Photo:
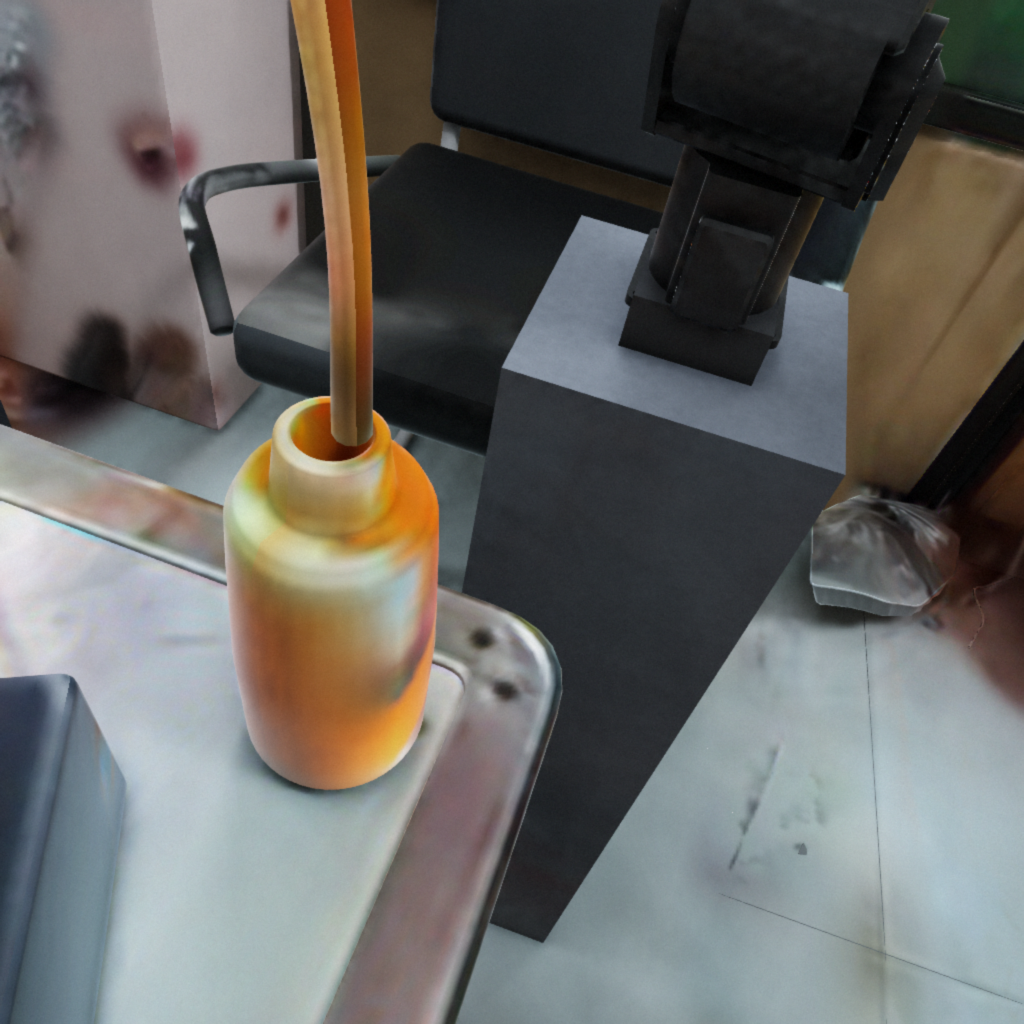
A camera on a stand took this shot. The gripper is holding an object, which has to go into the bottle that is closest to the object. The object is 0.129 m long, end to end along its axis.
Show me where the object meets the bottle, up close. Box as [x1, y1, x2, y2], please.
[180, 230, 530, 580]
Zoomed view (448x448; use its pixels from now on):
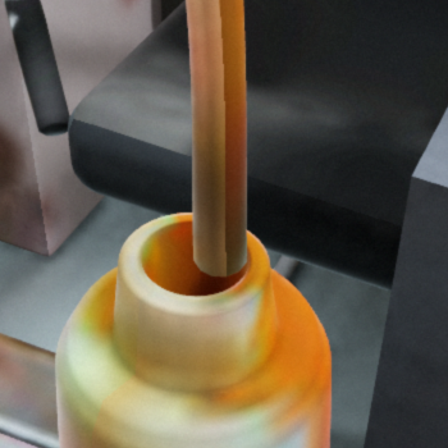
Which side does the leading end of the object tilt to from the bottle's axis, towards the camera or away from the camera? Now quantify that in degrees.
away, 6°
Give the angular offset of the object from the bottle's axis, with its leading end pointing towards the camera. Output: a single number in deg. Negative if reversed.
-6
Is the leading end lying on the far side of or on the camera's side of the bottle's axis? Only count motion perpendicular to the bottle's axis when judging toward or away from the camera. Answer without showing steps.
camera's side
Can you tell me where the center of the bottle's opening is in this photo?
(195, 258)
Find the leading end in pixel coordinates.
(221, 260)
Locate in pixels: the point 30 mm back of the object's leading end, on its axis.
(202, 74)
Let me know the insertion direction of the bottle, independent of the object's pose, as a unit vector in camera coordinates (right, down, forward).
[-0.15, 0.66, 0.73]
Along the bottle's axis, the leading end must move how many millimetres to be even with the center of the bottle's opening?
5 mm
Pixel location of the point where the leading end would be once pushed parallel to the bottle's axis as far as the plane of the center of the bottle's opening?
(220, 287)
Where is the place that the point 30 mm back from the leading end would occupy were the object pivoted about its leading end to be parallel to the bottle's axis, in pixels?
(222, 58)
